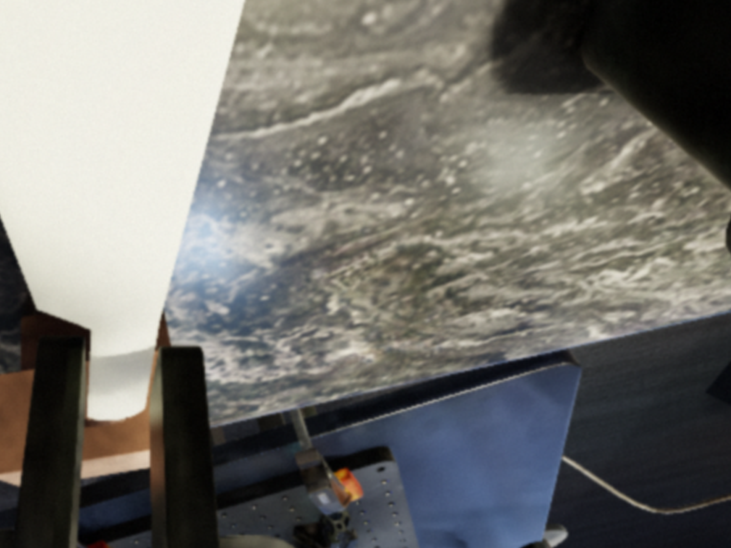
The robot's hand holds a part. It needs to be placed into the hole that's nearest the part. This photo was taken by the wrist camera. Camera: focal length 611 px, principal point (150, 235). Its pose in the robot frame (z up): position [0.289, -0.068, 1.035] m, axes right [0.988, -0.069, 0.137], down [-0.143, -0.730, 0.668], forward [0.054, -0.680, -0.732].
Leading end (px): (116, 416)
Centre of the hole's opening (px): (101, 421)
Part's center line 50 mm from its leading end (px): (115, 362)
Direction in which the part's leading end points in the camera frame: [-0.04, 0.44, 0.90]

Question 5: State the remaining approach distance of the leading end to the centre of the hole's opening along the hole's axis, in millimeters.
Unclear from nearly end-on: probably 4 to 22 mm. A look from the side would settle it.
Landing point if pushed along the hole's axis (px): (120, 427)
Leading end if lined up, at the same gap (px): (95, 410)
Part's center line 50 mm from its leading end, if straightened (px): (96, 363)

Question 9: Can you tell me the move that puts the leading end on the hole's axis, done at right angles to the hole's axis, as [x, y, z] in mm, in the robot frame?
[-4.6, 0.8, -2.0]

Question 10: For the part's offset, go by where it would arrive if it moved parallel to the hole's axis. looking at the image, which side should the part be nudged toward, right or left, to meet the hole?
left

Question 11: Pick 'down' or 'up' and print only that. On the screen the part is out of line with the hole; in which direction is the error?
down

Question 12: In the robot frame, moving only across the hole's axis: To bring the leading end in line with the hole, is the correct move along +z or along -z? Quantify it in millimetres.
-z, 2.0 mm

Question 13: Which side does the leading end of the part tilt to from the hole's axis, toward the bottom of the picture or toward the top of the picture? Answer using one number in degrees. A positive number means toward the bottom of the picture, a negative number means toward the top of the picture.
0

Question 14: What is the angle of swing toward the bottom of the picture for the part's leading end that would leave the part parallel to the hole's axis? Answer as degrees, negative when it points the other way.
0

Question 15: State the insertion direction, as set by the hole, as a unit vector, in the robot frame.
[0.00, -0.93, -0.36]

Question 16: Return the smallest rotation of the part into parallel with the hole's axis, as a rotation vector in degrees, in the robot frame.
[0, -1, 3]

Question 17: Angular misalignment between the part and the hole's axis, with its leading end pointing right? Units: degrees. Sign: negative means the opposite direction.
-3

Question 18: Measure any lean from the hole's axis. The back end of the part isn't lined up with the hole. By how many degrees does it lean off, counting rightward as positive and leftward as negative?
+3°
